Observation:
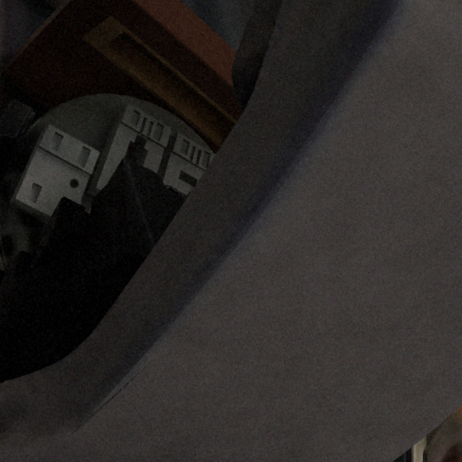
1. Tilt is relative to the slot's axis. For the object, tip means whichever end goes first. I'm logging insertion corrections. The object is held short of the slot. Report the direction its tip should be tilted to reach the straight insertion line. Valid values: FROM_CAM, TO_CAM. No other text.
TO_CAM
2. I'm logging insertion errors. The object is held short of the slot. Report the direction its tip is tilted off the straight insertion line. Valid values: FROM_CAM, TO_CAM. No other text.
FROM_CAM
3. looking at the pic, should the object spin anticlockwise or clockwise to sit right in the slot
clockwise
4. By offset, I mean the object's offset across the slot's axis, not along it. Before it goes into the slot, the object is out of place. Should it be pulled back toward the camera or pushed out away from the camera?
Pulled back
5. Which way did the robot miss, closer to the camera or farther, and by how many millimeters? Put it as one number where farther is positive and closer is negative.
+14.8 mm
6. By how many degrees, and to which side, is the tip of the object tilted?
4° to the left
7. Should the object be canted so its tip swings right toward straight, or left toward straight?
Right
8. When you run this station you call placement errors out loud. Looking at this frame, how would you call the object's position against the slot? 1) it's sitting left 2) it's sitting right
1
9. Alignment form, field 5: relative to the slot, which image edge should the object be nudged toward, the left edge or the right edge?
Right edge
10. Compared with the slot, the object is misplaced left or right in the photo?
Left
